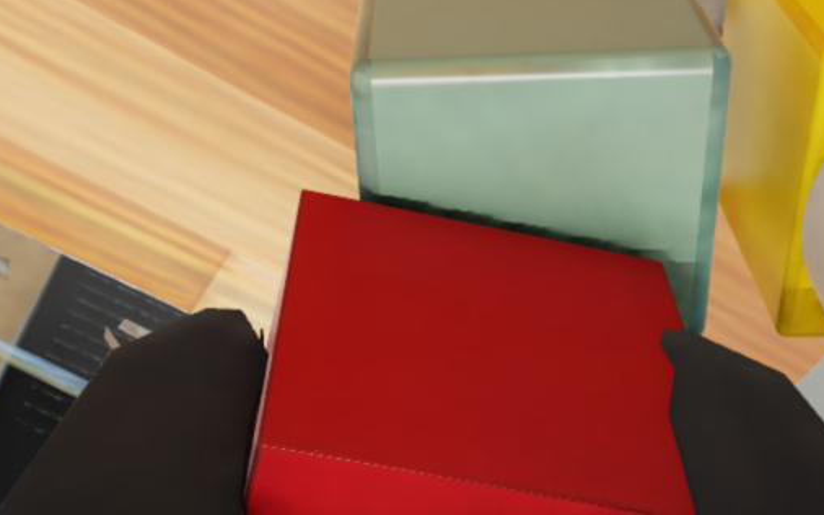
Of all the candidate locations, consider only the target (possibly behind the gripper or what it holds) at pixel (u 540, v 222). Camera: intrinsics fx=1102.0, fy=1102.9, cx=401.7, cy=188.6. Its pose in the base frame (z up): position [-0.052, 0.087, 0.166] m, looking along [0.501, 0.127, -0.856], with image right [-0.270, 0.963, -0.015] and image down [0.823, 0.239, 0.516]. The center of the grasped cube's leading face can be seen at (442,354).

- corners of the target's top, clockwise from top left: (348,74), (739,57), (707,349), (373,360)
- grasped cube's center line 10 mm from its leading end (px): (445,434)
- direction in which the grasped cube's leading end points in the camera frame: [0.01, -0.52, 0.85]
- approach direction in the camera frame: [0.02, -0.52, 0.86]
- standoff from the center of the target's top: 1.5 mm
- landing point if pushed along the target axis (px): (442,343)
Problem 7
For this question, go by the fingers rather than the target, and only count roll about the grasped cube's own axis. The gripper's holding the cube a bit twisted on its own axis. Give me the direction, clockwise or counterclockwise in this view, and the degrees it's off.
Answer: Clockwise, 11.0°
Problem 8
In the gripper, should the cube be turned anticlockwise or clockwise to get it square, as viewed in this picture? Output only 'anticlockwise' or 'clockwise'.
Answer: anticlockwise
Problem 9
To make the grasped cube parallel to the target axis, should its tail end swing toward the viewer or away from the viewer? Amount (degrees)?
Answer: 0.5° toward
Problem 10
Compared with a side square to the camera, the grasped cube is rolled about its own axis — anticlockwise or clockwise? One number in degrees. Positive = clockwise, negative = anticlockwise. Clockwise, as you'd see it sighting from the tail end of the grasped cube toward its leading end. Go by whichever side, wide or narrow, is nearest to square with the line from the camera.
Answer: 15.9
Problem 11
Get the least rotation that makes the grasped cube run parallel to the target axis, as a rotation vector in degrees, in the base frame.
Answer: [0, 0, 0]
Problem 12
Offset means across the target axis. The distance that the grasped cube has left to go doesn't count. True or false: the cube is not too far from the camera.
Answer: False
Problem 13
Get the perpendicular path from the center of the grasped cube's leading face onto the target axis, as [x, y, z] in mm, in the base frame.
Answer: [-14.7, 4.2, 0.0]
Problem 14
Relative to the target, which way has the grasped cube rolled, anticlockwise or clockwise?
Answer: clockwise
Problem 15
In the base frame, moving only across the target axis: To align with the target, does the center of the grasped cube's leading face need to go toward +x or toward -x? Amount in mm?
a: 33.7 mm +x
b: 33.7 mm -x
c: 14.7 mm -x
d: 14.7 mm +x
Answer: c
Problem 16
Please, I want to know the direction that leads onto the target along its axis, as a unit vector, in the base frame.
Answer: [0.00, 0.00, -1.00]
